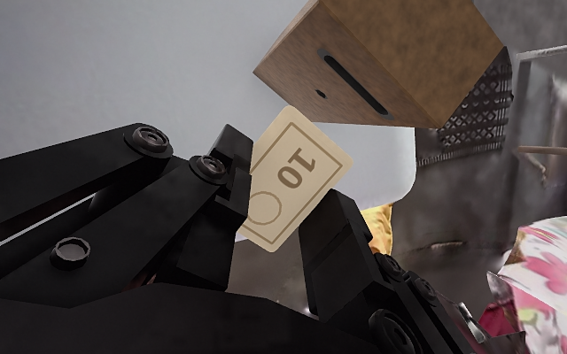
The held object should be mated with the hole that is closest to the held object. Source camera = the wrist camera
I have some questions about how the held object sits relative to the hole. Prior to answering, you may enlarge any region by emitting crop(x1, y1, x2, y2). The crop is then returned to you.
crop(160, 0, 510, 350)
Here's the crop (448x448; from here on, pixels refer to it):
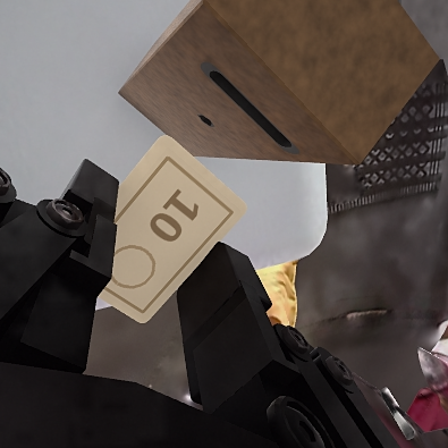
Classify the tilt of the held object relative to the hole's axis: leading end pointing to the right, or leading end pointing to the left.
Right
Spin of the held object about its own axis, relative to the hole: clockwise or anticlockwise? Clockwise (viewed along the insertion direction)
Clockwise
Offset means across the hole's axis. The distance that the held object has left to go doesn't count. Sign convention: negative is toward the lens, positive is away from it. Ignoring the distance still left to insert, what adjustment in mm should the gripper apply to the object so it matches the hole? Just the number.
7.1
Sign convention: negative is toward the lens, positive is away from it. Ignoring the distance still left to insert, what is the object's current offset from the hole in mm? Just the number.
-7.1
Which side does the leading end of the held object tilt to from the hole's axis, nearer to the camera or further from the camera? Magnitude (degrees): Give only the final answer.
8° nearer
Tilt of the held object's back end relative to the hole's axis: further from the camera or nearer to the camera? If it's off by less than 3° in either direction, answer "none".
Further
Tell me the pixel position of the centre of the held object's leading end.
[209, 170]
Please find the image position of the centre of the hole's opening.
[251, 111]
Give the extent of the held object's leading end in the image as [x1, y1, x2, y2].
[163, 130, 252, 208]
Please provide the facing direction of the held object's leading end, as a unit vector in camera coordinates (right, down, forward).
[0.64, -0.75, -0.16]
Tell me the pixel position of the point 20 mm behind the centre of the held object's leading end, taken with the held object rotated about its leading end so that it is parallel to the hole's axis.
[153, 244]
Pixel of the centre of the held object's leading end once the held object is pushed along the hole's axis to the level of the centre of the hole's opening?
[261, 101]
